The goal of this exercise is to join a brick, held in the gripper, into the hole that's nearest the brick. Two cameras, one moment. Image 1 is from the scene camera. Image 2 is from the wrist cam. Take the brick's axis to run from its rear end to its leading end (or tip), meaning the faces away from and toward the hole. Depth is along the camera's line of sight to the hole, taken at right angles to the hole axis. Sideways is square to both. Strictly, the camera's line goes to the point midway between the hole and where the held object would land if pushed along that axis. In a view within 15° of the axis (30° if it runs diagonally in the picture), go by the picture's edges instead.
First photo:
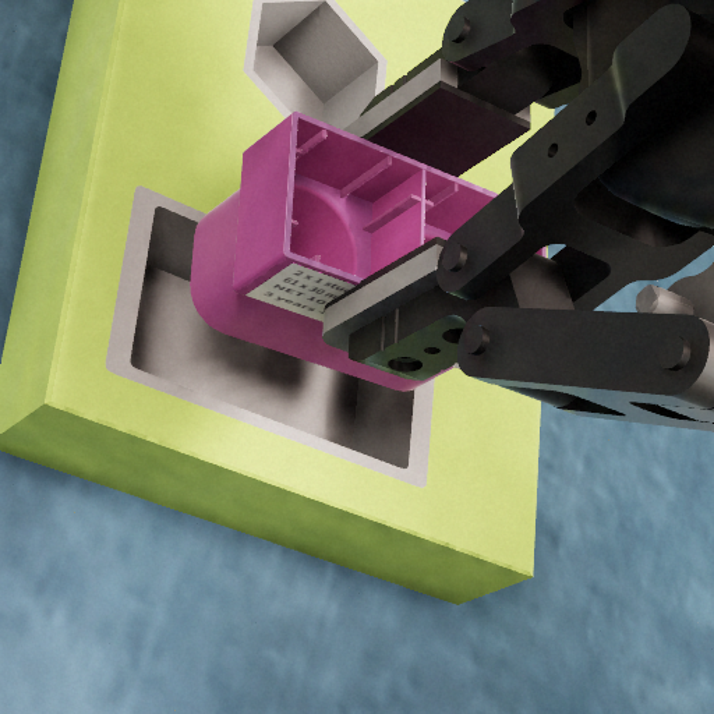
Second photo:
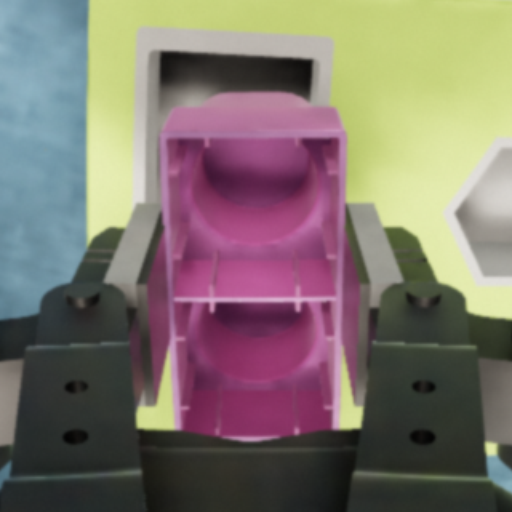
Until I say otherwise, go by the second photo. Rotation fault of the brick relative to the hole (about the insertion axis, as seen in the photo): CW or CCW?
CCW
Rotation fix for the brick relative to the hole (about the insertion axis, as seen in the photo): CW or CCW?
CW
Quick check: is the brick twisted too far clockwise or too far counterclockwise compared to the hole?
counterclockwise
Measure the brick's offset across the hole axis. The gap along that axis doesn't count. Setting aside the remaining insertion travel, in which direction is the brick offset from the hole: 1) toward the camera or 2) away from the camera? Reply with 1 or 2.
2
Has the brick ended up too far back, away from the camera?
Yes
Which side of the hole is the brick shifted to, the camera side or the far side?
The far side, 1.8 mm.
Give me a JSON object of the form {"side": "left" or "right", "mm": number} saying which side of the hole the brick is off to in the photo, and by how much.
{"side": "right", "mm": 7.0}
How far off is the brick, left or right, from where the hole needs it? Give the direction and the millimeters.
7.0 mm right
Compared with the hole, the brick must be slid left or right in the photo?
Left
